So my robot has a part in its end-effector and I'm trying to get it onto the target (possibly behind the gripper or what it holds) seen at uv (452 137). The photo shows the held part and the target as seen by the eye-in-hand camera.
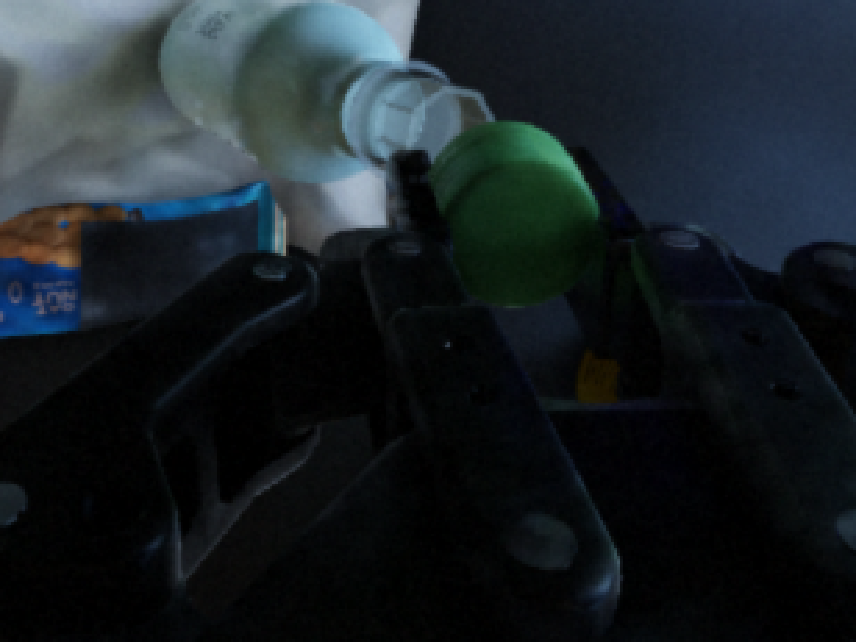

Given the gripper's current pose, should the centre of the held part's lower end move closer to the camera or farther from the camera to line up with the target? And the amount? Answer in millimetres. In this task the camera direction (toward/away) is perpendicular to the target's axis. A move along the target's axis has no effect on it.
2.9 mm farther
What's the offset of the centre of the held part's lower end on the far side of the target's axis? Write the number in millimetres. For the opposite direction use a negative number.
-2.9
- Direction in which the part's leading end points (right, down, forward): [-0.02, -0.32, 0.95]
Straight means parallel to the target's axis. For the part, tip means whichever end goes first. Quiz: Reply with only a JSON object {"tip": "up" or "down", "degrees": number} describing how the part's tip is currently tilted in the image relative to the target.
{"tip": "up", "degrees": 17}
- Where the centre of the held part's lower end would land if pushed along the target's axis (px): (428, 164)
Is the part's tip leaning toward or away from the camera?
It's leaning away from the camera.
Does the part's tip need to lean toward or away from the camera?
It needs to lean toward the camera.
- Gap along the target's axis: 25.3 mm
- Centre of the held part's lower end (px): (500, 192)
